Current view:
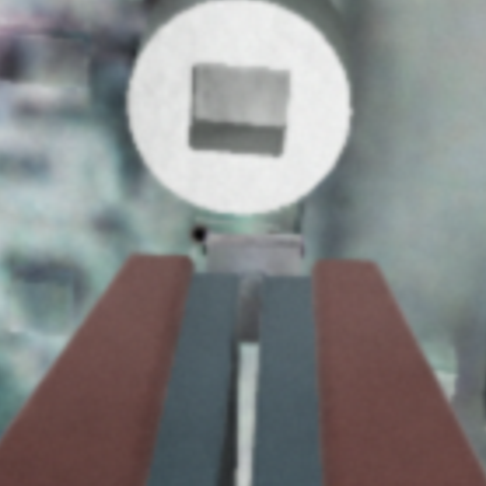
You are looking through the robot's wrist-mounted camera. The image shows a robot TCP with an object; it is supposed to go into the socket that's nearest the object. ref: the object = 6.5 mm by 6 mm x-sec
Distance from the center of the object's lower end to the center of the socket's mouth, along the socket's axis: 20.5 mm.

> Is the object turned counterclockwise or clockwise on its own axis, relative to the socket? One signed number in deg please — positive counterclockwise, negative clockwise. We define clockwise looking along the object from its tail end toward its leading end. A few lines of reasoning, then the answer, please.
Across its leading end, its midline runs from [205, 270] to [302, 272]
Matched to the socket, that would run from [206, 267] to [302, 275]
So it's rolled about 4° counterclockwise
Answer: 4
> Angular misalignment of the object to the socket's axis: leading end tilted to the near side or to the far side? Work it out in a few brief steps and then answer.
Leading end at [254, 271]
10 mm back along its center line: [250, 317]
If it were straight, that would be at [246, 342]
The difference has a component of 24.0 px to the near side
At about 14.4 px/mm, that's 24.0 / 14.4 = 1.7 mm
Its tail end leans asin(1.7 / 10) = 10° that way, so its leading end points to the far side
Answer: far side
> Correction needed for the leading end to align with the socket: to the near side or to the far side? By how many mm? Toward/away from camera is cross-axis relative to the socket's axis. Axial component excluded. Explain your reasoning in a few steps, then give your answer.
Leading end at [254, 271], socket at [238, 110]
Gap along the axis ≈ 20.5 mm
Pushed straight in, it lands at [266, 153]
Its miss has a component of 39.4 px to the far side
Scale that way ≈ 12.59 px/mm
Offset = 39.4 / 12.59 = 3.1 mm
Answer: near side, 3.1 mm
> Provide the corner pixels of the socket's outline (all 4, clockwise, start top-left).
[192, 61], [291, 70], [283, 158], [187, 149]
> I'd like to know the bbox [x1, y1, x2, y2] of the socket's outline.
[187, 61, 291, 158]
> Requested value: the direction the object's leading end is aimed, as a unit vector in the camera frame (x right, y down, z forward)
[0.03, -0.44, 0.90]
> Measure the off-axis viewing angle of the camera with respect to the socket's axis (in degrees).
21 degrees
